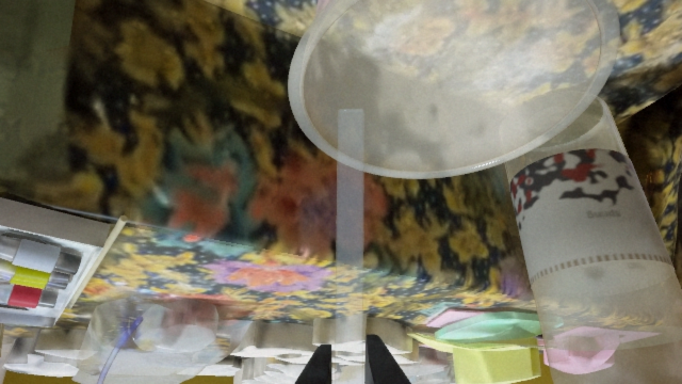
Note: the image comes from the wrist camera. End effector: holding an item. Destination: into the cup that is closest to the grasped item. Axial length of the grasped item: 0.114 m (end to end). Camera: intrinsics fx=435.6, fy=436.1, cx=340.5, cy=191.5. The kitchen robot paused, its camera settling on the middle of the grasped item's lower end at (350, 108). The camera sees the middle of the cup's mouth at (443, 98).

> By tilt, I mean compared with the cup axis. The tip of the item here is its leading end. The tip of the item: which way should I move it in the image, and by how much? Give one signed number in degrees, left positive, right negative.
5°

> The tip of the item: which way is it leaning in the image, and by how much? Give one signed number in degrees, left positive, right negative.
-5°

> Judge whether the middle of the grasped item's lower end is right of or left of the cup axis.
Left

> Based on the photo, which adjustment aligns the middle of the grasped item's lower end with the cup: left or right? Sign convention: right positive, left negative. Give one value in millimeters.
25

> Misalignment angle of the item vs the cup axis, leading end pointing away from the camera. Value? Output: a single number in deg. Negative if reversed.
-24

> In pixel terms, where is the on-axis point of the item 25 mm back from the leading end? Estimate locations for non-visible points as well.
(350, 202)

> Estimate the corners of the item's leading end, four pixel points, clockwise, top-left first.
(337, 108), (363, 107), (364, 109), (338, 110)

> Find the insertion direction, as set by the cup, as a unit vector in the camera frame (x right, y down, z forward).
[-0.02, -0.86, 0.50]

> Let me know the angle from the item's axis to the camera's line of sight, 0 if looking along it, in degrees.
73

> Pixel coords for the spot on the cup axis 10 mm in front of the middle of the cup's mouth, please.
(449, 128)

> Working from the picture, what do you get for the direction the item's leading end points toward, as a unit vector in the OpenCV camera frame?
[0.01, -0.99, 0.10]

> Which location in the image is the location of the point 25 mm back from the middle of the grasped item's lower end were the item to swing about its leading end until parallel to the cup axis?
(353, 190)

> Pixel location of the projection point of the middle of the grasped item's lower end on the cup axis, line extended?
(445, 105)

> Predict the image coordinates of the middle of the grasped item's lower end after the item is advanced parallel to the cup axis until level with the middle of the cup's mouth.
(350, 101)
